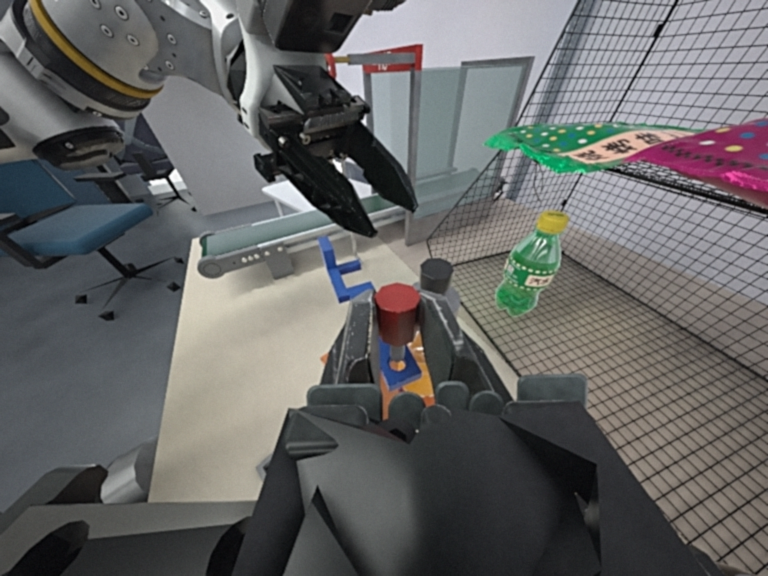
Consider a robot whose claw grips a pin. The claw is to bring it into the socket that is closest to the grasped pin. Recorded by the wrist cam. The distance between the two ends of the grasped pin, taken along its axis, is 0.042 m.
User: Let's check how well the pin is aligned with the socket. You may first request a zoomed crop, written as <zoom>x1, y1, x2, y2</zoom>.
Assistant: <zoom>330, 310, 430, 410</zoom>
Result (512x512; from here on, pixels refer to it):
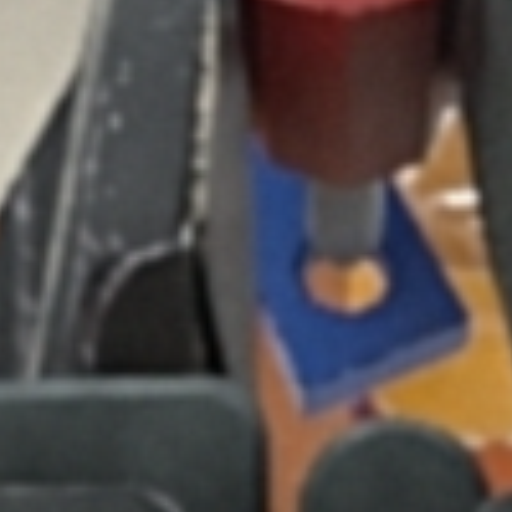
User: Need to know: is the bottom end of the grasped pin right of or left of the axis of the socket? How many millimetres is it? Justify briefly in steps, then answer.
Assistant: Bottom at (344, 253), socket at (345, 265)
Gap along the axis ≈ 2.5 mm
Pushed straight in, it lands at (343, 266)
Its miss has a component of 2.0 px left
Scale that way ≈ 10.06 px/mm
Offset = 2.0 / 10.06 = 0.2 mm
=> Left, 0.2 mm
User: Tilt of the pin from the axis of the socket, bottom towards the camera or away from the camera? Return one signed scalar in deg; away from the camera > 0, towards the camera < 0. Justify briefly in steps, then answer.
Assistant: Bottom at (344, 253)
30 mm back along its center line: (345, 38)
If it were straight, that would be at (345, 60)
The difference has a component of 22.7 px away from the camera
At about 9.59 px/mm, that's 22.7 / 9.59 = 2.4 mm
Its top leans asin(2.4 / 30) = 5° that way, so its bottom points towards the camera
=> -5
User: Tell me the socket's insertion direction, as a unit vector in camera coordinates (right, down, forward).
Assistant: [0.03, 0.73, 0.68]
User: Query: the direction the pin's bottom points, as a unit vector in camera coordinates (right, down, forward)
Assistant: [0.03, 0.78, 0.62]
